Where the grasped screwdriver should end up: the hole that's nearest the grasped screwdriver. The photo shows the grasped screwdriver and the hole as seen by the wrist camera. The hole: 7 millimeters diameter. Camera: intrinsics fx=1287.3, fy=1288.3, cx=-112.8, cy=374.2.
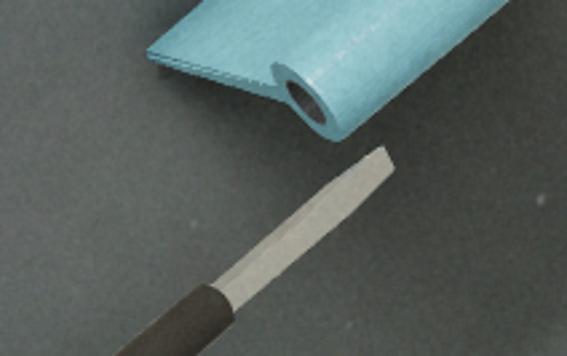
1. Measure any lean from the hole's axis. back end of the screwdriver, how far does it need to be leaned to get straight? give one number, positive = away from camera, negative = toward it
+17°
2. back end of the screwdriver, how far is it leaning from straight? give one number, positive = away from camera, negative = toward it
-17°
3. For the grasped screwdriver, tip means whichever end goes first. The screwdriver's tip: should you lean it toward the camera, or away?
toward
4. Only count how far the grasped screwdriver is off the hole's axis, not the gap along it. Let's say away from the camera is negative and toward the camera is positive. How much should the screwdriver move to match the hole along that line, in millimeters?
-13.6 mm
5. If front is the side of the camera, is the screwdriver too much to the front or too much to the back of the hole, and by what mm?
Too much to the front, 13.6 mm.
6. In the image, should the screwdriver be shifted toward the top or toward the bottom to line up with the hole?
Toward the top
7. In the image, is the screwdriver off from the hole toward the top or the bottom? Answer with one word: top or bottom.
bottom
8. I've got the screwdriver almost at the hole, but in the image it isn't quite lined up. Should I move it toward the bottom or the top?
top
